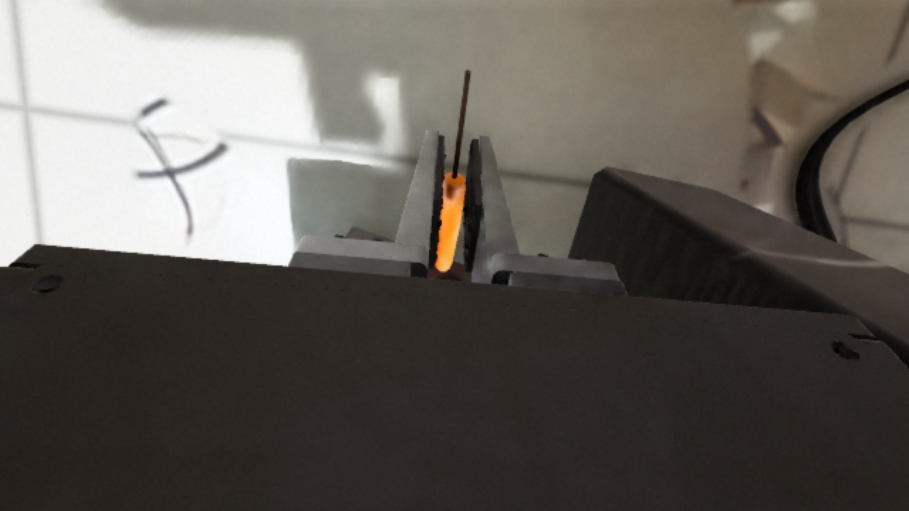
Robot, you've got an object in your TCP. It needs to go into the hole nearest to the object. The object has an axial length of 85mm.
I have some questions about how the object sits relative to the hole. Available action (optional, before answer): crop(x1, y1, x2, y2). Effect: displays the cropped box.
crop(360, 180, 510, 330)
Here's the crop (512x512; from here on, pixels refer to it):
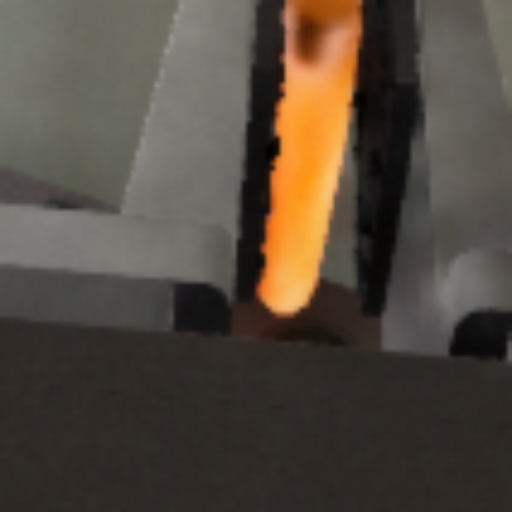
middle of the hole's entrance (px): (312, 366)
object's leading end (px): (283, 298)
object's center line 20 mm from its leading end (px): (299, 178)
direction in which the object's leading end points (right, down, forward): [-0.10, 0.68, 0.72]
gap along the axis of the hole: 1.4 mm
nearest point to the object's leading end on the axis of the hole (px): (314, 358)
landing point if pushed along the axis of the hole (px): (281, 306)
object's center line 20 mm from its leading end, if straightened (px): (311, 182)
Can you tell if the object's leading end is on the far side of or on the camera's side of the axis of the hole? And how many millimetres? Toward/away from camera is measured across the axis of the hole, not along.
far side, 7.8 mm
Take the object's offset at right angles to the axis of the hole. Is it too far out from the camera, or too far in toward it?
Too far out from the camera, 7.8 mm.
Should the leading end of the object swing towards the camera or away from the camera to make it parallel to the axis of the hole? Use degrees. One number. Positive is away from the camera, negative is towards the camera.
+1
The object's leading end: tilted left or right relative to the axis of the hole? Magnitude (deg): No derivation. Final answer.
right, 4°
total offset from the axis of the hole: 9.5 mm
